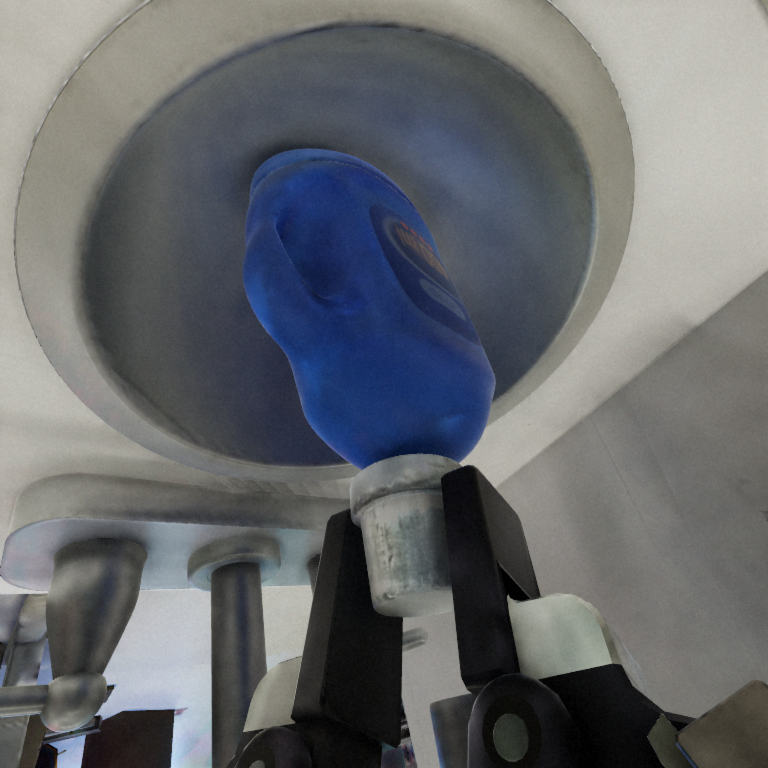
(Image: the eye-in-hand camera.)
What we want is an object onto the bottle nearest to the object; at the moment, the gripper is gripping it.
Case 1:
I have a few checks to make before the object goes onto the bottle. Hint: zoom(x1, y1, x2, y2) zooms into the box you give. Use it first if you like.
zoom(270, 410, 550, 690)
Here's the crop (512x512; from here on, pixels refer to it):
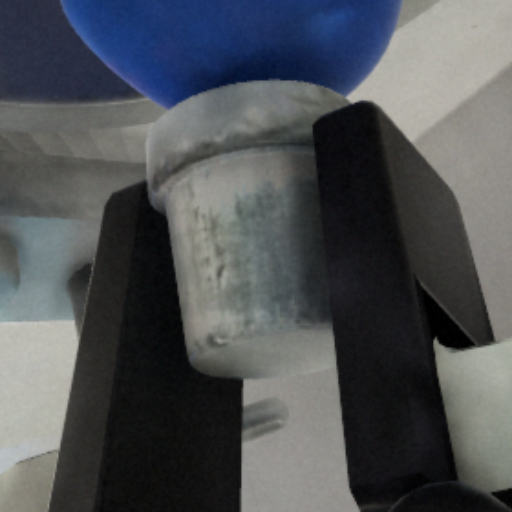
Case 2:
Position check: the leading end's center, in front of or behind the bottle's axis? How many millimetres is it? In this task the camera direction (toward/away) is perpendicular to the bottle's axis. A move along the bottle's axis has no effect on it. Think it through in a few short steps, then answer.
Leading end at [253, 134], bottle at [273, 96]
Gap along the axis ≈ 3.0 mm
Pushed straight on, it lands at [246, 113]
Its miss has a component of 7.4 px away from the viewer
Scale that way ≈ 4.21 px/mm
Offset = 7.4 / 4.21 = 1.8 mm
Answer: 1.8 mm behind
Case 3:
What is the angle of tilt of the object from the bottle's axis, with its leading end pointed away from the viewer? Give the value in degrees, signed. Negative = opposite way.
-1
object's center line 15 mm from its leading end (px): [270, 261]
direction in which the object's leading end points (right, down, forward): [-0.09, -0.76, 0.64]
